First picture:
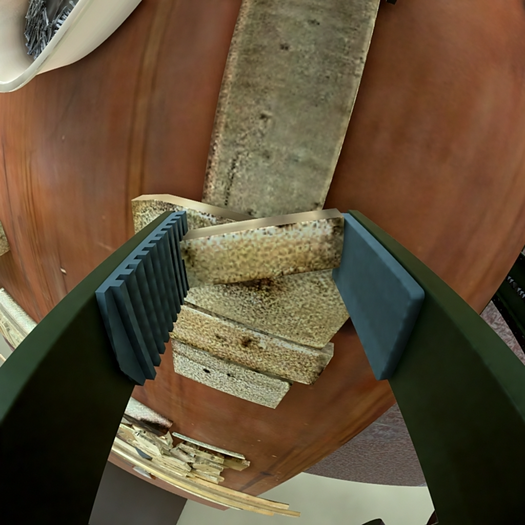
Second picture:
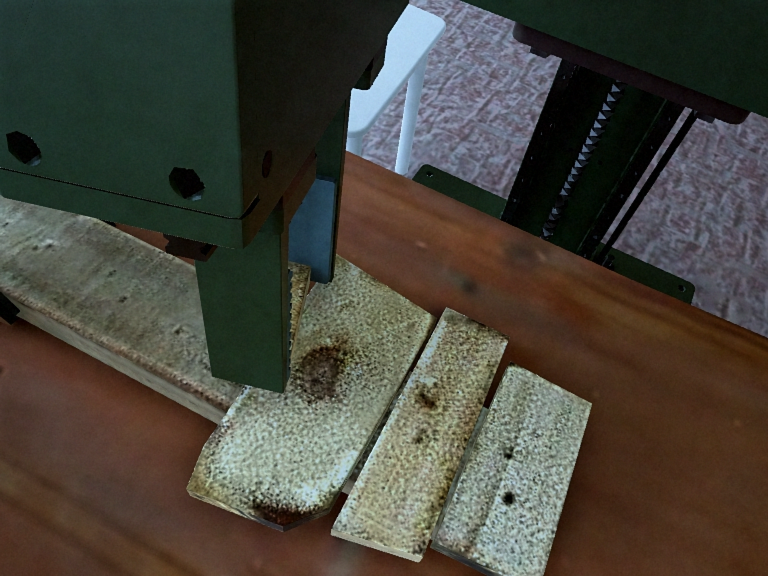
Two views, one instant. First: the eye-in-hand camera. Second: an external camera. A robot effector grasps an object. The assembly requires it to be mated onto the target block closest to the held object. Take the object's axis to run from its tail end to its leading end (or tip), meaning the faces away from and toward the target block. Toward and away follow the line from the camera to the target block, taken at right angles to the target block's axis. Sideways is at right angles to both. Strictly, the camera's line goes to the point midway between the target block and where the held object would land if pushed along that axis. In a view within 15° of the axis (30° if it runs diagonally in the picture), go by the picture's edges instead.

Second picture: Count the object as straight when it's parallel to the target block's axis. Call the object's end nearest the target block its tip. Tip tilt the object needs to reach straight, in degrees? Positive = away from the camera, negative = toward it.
+14°
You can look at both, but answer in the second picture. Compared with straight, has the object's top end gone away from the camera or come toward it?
Away
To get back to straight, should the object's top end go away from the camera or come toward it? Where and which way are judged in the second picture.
Toward
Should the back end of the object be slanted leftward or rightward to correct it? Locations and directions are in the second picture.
It should be slanted leftward.
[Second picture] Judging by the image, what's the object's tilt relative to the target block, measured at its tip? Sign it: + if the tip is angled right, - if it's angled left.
-4°
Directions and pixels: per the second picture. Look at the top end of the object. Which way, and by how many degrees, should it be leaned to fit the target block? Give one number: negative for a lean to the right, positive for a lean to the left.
+4°
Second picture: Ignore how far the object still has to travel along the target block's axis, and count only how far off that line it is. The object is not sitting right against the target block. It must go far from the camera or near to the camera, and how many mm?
Near to the camera, by 19.9 mm.
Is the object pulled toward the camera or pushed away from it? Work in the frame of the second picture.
pushed
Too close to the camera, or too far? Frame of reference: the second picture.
Too far.
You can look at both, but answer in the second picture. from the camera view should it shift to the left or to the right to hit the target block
to the right
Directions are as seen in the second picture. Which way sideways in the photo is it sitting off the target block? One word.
left
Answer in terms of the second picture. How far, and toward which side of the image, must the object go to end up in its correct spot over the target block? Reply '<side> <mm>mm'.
right 14.9mm
